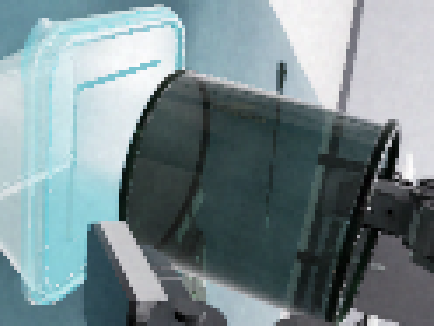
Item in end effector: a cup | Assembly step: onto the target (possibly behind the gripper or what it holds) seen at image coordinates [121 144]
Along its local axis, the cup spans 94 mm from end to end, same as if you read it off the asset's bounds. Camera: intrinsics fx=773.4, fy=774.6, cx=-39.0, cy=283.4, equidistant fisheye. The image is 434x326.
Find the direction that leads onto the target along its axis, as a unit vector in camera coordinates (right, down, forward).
[-0.80, -0.26, 0.54]

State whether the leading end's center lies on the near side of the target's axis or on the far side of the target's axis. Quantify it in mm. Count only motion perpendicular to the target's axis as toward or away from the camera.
Unclear from this view: probably between 12 mm to the near side and 5 mm to the far side. A closer look or another angle would help.

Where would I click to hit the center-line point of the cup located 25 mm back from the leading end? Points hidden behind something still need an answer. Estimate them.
(216, 179)

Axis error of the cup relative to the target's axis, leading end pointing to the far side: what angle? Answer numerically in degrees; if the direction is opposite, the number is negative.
1

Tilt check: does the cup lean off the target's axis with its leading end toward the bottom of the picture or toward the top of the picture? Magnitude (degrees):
up, 4°

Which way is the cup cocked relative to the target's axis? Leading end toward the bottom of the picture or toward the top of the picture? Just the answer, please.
up

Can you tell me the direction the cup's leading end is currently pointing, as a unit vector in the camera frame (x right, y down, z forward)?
[-0.78, -0.33, 0.53]

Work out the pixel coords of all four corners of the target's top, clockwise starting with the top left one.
(75, 87), (165, 59), (155, 188), (69, 246)

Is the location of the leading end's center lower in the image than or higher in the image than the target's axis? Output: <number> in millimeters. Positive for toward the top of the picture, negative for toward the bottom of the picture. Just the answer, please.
-4

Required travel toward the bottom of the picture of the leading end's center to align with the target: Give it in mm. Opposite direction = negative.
-4

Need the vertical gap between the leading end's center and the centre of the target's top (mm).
22 mm
